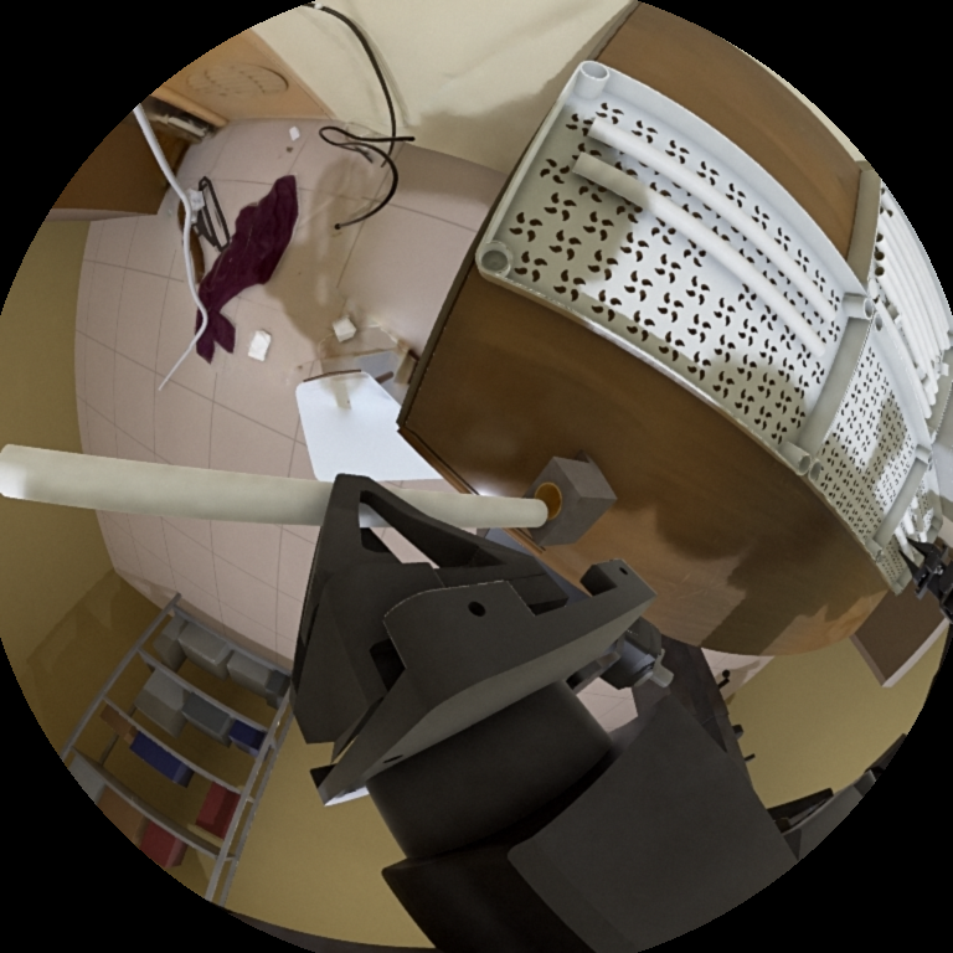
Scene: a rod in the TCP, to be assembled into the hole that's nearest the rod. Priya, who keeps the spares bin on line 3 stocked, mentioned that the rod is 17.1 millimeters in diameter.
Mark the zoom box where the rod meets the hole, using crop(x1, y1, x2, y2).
crop(440, 450, 590, 600)
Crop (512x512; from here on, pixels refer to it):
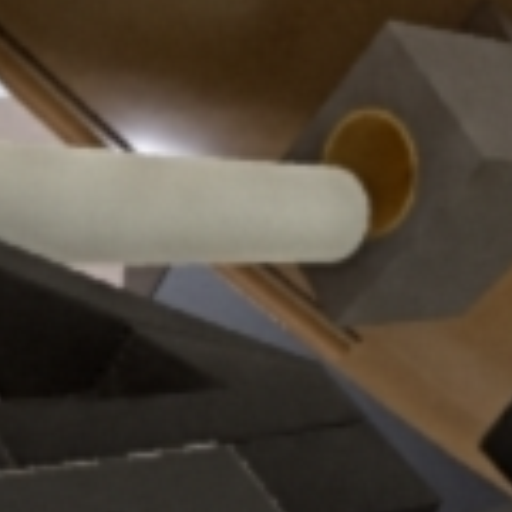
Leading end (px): (330, 213)
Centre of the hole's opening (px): (367, 173)
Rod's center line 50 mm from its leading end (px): (131, 208)
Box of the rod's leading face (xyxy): [293, 167, 369, 260]
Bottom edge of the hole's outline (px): (365, 232)
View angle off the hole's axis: 42°
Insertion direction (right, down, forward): [0.81, 0.08, 0.58]
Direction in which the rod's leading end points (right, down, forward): [0.73, 0.09, 0.68]
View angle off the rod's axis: 37°
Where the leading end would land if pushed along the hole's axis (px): (348, 214)
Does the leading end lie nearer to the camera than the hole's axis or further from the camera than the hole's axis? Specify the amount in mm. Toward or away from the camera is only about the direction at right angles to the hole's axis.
Further, 4.3 mm
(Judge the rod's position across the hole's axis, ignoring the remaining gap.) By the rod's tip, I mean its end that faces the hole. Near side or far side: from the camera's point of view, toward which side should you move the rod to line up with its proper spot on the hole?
Near side
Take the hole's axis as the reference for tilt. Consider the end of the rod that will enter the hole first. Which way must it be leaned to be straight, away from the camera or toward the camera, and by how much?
Toward the camera, 7°
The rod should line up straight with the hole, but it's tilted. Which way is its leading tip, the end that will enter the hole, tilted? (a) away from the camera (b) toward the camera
a
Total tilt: 7°
